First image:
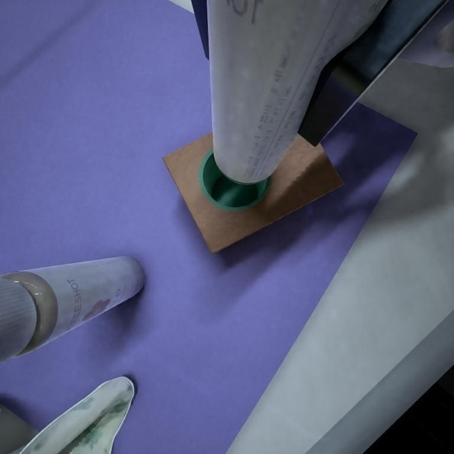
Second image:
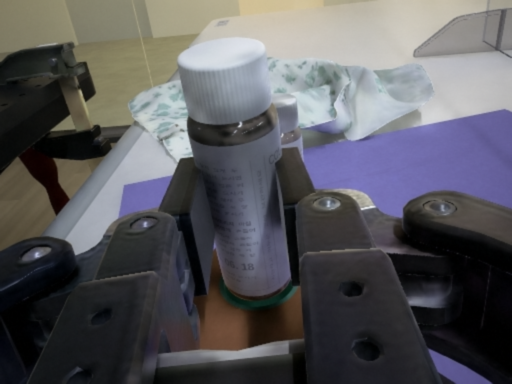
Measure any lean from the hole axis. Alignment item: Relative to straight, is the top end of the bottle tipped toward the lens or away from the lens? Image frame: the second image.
The top end is tipped 6° toward the lens.

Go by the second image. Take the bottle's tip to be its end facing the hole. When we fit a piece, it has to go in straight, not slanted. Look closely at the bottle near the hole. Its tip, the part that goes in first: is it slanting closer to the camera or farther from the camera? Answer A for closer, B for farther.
B

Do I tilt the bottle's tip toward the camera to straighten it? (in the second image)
Yes.

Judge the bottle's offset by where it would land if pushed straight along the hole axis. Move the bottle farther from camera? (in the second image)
Yes

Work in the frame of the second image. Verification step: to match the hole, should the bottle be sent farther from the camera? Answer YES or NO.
YES
